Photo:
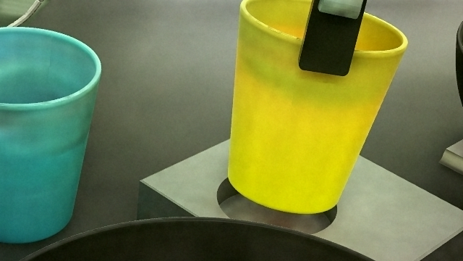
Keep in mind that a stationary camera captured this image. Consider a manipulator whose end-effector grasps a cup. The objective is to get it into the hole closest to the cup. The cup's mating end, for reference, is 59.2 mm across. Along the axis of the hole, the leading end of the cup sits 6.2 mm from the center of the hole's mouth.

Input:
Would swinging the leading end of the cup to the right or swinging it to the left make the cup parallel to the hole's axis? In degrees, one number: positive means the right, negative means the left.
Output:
+4.5
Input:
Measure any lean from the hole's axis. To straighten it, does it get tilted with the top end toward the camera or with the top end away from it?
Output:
Top toward
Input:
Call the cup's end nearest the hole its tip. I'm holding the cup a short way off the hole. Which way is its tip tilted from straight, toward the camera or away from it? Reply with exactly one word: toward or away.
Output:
toward
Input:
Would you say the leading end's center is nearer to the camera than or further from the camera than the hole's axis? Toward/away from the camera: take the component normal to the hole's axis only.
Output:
further
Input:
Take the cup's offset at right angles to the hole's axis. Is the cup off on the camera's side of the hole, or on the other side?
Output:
the other side
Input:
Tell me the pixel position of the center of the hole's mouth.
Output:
(277, 200)
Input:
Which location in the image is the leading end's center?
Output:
(282, 188)
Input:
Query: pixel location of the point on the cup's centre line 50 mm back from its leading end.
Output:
(305, 93)
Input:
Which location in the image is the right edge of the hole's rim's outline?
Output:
(337, 210)
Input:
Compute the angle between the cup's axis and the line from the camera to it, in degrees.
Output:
65.9°
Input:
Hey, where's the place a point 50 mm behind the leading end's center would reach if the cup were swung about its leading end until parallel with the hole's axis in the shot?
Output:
(296, 98)
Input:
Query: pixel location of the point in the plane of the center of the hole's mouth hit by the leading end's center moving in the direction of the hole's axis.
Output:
(280, 198)
